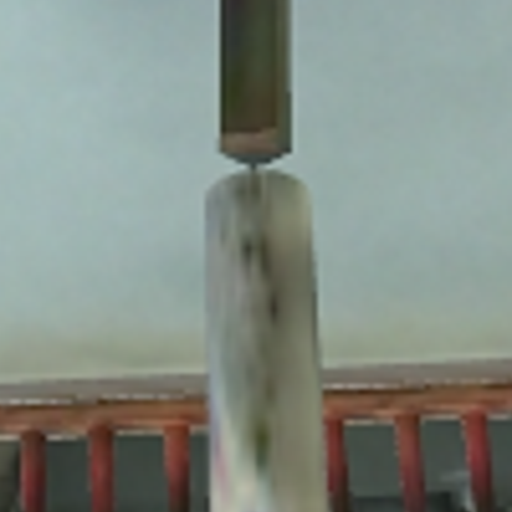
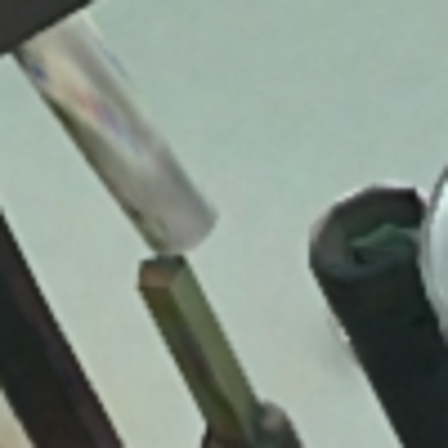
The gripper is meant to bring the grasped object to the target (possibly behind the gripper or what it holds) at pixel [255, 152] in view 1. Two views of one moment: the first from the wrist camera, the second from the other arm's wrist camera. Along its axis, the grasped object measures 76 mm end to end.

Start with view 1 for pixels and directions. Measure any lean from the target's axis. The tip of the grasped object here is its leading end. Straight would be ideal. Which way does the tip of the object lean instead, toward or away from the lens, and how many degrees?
Away from the lens, 7°

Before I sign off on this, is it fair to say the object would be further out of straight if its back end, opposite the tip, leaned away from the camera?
No

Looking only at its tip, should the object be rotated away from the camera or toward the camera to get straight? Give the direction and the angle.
Toward the camera, 7°

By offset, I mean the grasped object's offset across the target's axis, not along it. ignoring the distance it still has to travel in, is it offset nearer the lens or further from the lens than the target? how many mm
further from the lens, 7.4 mm

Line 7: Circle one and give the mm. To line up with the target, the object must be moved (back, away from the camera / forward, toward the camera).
Forward, toward the camera, 7.4 mm
